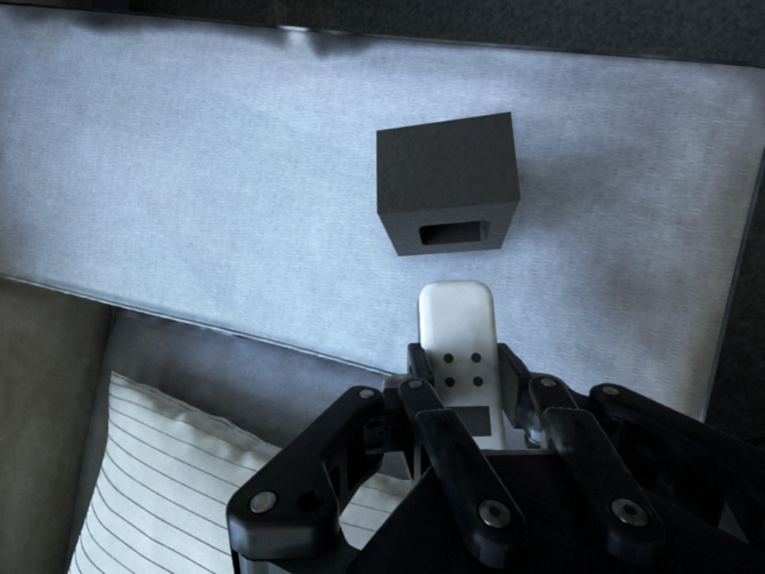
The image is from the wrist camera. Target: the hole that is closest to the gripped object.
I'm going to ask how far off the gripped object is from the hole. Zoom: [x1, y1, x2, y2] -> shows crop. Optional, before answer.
[330, 130, 630, 430]
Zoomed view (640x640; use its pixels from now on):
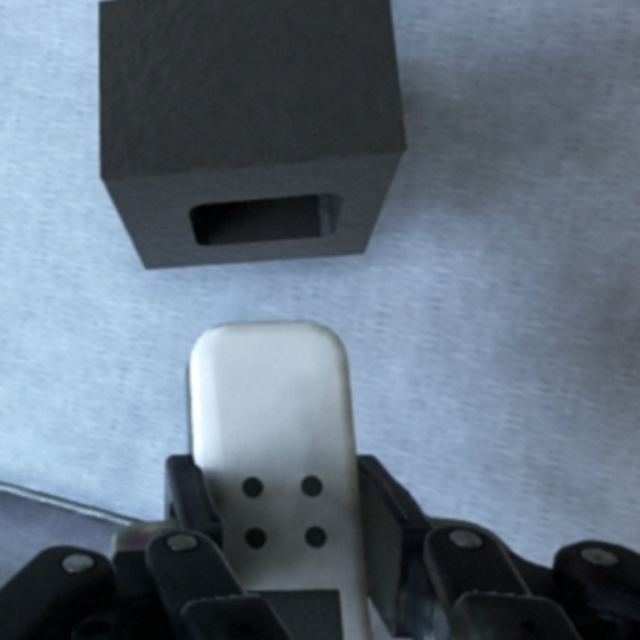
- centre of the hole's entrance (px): [264, 221]
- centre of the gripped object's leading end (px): [258, 331]
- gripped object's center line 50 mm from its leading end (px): [273, 554]
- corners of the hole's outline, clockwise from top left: [186, 205], [345, 191], [334, 236], [196, 246]
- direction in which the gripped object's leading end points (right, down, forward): [-0.02, -0.98, 0.22]
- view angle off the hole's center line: 68°
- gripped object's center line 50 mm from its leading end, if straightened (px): [272, 555]
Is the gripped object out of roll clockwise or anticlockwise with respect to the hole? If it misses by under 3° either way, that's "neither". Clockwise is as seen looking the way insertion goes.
clockwise
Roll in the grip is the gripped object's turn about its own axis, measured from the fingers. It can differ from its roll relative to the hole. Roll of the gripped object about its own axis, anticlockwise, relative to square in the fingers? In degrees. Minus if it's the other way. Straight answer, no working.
0
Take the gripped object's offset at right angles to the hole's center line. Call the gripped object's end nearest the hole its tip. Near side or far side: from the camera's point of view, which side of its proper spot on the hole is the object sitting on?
Near side
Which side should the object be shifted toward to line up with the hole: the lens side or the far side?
the far side
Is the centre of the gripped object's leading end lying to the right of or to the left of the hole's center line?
left
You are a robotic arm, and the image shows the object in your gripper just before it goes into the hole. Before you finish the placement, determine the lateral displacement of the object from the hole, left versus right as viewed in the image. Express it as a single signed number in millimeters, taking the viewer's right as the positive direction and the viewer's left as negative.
-2.8 mm
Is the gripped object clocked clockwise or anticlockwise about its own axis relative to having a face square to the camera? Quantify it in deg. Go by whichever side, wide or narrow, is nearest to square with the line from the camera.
clockwise, 11°
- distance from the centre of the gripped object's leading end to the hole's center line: 3.2 mm
